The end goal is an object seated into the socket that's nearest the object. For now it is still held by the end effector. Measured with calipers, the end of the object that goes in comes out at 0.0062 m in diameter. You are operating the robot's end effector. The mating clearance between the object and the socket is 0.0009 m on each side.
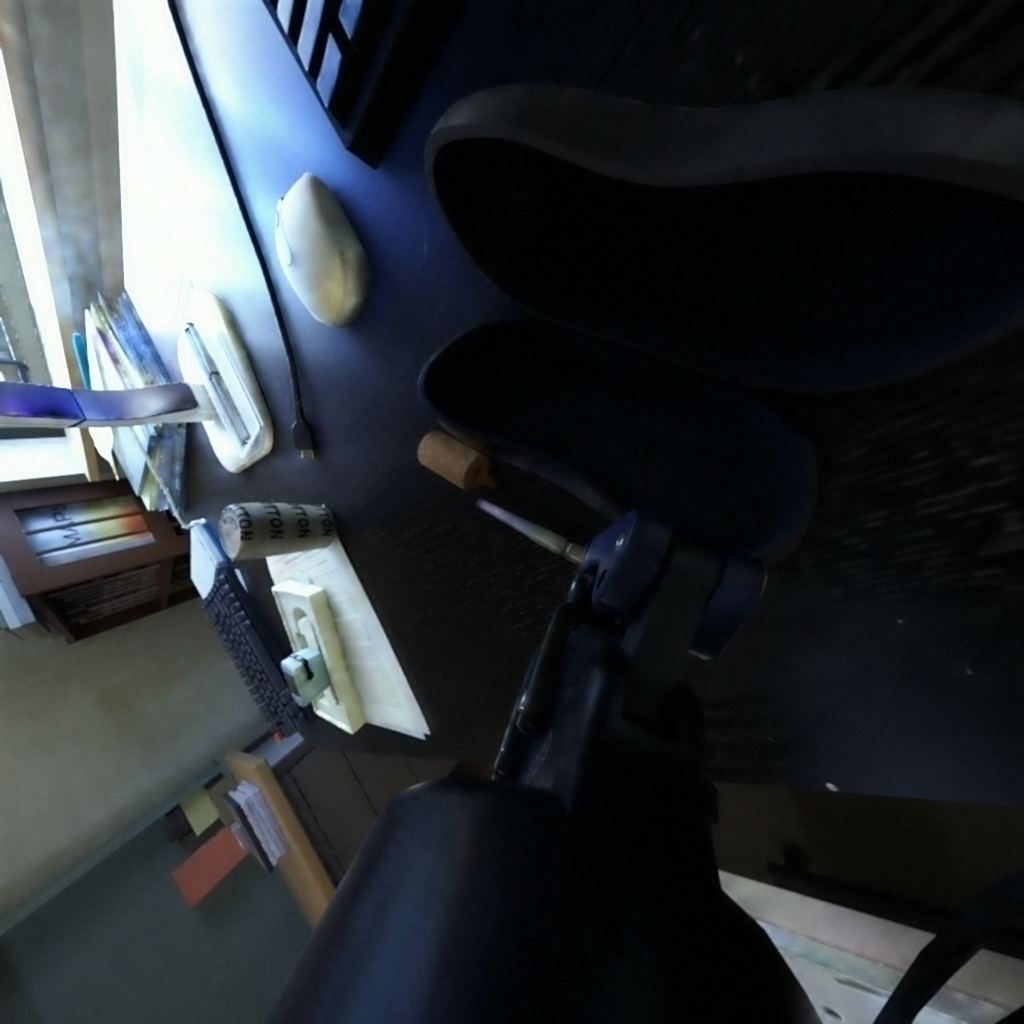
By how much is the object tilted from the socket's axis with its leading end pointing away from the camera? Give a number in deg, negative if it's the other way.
-3

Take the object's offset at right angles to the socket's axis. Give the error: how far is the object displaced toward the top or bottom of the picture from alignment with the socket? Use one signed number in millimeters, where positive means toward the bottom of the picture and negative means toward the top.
+13.9 mm

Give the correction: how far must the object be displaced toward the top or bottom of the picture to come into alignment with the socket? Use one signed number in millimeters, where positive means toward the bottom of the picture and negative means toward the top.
-13.9 mm

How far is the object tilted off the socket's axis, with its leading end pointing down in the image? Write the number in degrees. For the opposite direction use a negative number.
+3

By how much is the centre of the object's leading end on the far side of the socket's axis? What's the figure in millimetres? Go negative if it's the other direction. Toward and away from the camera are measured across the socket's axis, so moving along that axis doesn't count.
+11.5

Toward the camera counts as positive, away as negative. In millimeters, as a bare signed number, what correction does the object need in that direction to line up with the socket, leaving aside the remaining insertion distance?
11.5
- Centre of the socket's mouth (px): x=476, y=473
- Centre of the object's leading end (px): x=477, y=501
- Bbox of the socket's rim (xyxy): [471, 467, 480, 480]
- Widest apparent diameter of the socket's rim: 14 px
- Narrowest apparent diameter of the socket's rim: 7 px
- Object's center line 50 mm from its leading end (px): x=548, y=539
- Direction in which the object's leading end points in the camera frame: [-0.84, -0.44, 0.31]
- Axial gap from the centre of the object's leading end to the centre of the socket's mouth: 3.6 mm
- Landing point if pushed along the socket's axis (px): x=472, y=498
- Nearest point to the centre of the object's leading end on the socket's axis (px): x=481, y=476
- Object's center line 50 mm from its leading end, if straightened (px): x=545, y=543
